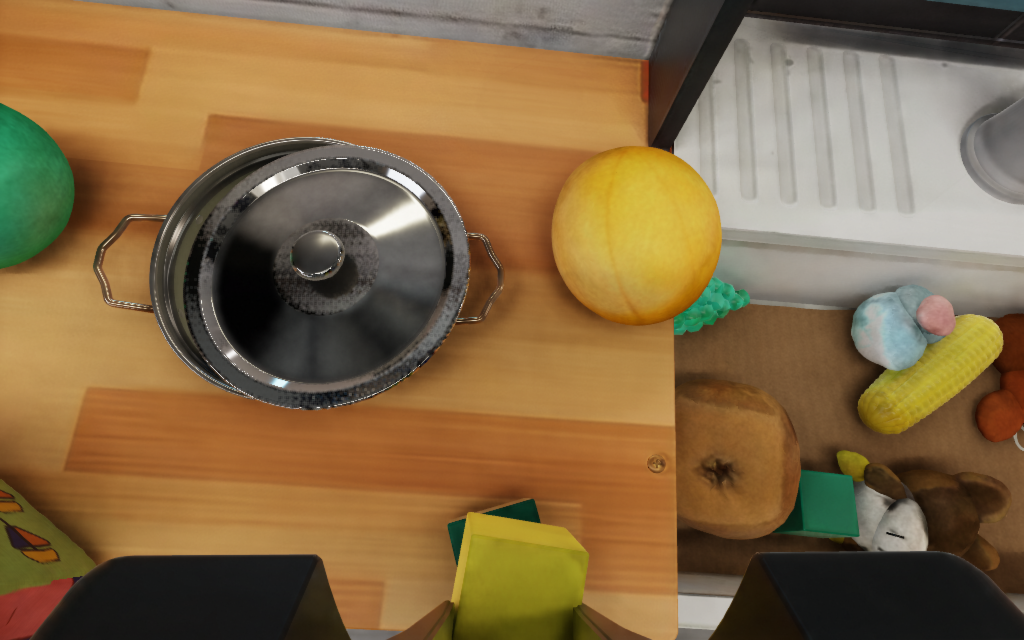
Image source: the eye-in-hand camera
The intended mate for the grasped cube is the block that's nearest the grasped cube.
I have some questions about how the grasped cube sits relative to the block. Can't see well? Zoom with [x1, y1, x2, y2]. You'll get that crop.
[380, 400, 620, 640]
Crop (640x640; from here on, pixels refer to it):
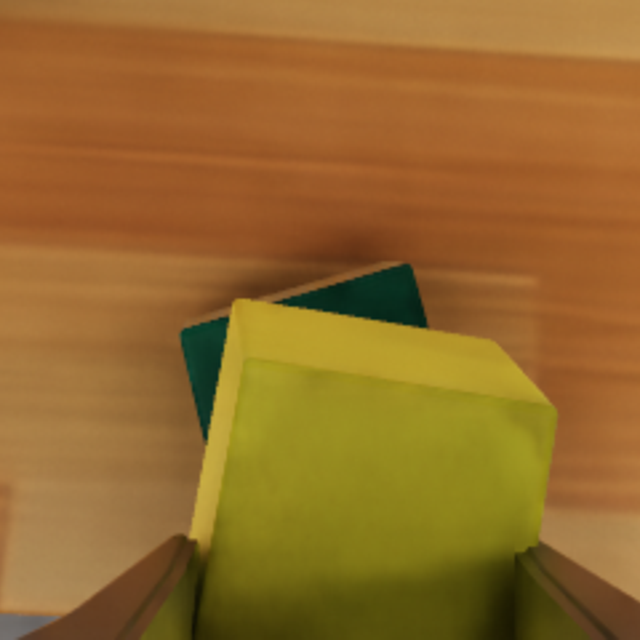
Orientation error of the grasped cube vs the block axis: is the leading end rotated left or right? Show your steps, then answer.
Leading end at (342, 457)
20 mm back along its center line: (363, 520)
If it were straight, that would be at (356, 485)
The difference has a component of 7.9 px right
At about 10.44 px/mm, that's 7.9 / 10.44 = 0.8 mm
Its back end leans asin(0.8 / 20) = 2° that way, so its leading end points left
=> Left
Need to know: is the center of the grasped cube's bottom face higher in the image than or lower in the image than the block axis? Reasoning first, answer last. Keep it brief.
Leading end at (342, 457), block at (327, 420)
Gap along the axis ≈ 14.7 mm
Pushed straight on, it lands at (334, 440)
Its miss has a component of 20.4 px toward the bottom of the picture
Scale that way ≈ 9.18 px/mm
Offset = 20.4 / 9.18 = 2.2 mm
=> Lower
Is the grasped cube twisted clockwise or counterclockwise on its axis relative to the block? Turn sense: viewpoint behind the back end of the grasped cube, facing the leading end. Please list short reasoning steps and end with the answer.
Across its leading end, its midline runs from (207, 436) to (475, 478)
Matched to the block, that would run from (208, 497) to (472, 418)
So it's rolled about 24° clockwise
=> Clockwise
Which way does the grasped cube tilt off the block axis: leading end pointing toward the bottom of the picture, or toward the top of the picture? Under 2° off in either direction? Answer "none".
Up
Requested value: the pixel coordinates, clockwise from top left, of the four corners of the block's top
(177, 327), (414, 261), (481, 515), (235, 590)
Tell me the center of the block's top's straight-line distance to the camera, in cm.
19.7 cm
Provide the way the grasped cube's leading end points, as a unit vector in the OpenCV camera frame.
[-0.11, 0.13, 0.99]
